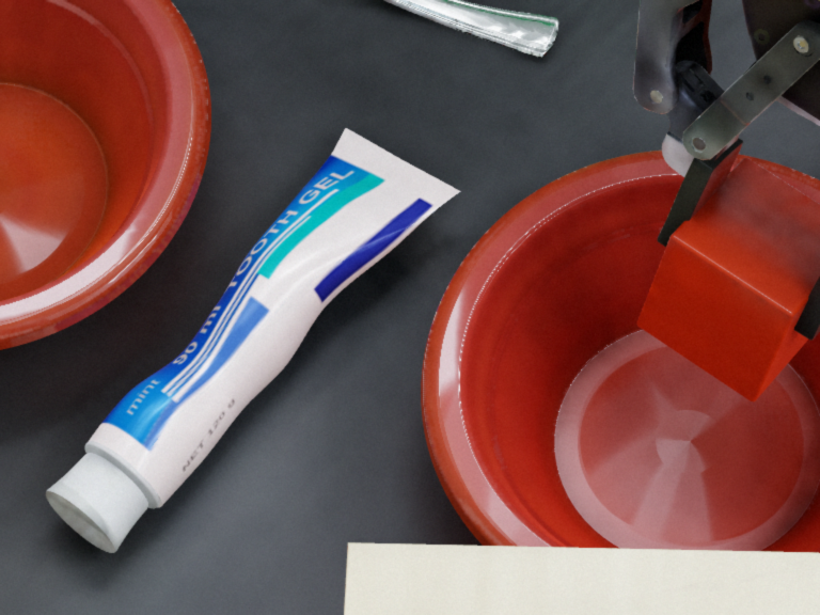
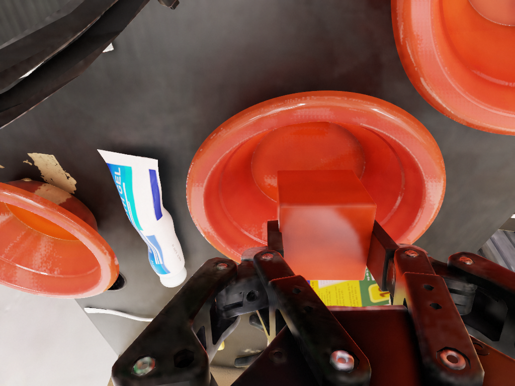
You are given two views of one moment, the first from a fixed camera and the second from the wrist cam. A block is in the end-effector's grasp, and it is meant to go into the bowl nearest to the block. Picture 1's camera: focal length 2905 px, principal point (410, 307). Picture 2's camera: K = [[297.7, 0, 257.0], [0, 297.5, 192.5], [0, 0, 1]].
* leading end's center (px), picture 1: (730, 323)
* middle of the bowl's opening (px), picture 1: (694, 378)
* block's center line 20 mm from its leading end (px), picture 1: (746, 285)
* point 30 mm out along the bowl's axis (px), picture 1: (698, 337)
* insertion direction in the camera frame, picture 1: [0.04, 0.46, 0.89]
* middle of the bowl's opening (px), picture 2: (308, 214)
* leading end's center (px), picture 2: (312, 203)
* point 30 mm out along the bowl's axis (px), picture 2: (310, 248)
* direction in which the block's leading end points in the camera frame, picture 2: [0.03, -0.44, 0.90]
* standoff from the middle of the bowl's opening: 8.8 mm
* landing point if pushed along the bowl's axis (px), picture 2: (311, 193)
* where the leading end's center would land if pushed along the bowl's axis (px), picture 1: (729, 335)

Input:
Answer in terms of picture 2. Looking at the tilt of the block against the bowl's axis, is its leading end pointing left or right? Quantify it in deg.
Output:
5 deg left

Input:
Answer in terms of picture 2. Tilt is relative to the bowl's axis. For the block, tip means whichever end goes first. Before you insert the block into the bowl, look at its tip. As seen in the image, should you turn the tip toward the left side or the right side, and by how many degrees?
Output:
The right side, 5 degrees

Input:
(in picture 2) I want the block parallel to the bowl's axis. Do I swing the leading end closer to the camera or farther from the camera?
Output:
closer

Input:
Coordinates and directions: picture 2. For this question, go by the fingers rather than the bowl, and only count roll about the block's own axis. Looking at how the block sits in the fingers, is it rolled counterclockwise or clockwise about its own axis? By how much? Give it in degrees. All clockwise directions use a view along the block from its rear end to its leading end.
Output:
1 deg clockwise

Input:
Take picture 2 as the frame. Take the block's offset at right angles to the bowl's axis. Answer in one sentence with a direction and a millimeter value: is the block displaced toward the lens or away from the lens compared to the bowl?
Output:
It is displaced 19.4 mm toward the lens.

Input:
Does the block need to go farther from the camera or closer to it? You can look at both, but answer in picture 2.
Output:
Farther from the camera, by 19.4 mm.
